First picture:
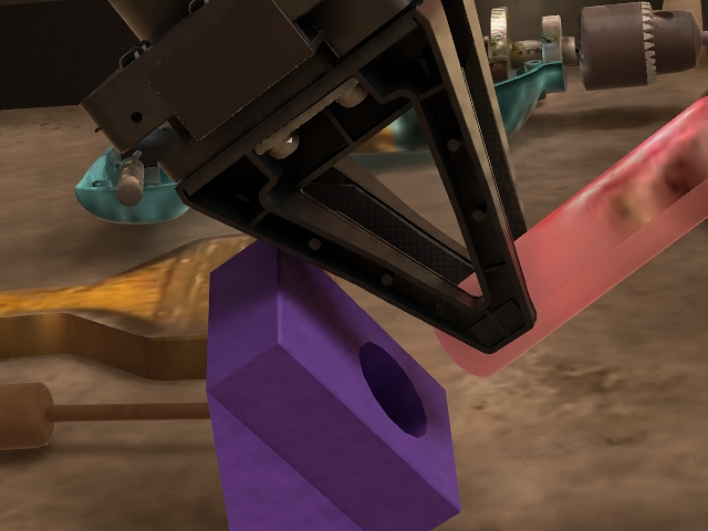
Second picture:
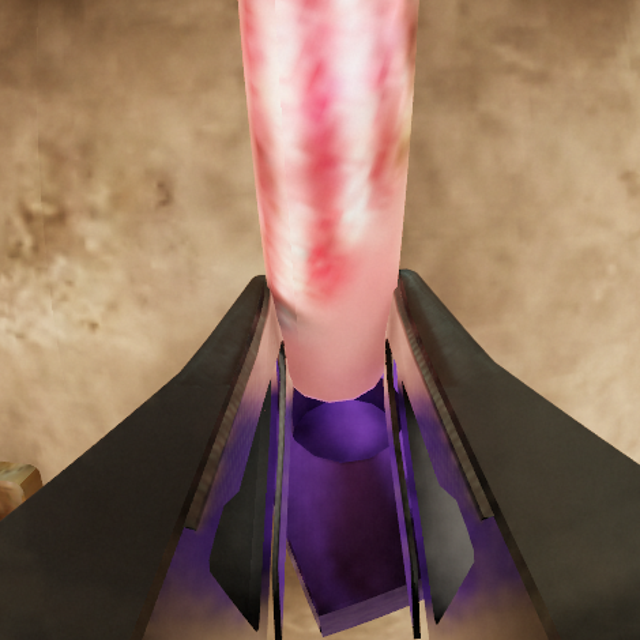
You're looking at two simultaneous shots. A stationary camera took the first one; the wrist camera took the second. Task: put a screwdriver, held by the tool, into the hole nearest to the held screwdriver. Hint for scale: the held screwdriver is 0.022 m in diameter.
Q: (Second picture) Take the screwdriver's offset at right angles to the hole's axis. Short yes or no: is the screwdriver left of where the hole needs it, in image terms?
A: Yes
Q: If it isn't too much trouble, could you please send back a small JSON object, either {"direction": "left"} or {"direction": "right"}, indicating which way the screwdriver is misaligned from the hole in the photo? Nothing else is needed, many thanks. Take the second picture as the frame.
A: {"direction": "left"}
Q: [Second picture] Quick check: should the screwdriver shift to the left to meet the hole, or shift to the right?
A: It should shift to the right.
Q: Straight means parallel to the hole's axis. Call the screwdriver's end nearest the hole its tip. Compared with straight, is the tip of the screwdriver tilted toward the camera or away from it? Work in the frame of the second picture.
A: The tip is tilted 4.4° away from the camera.
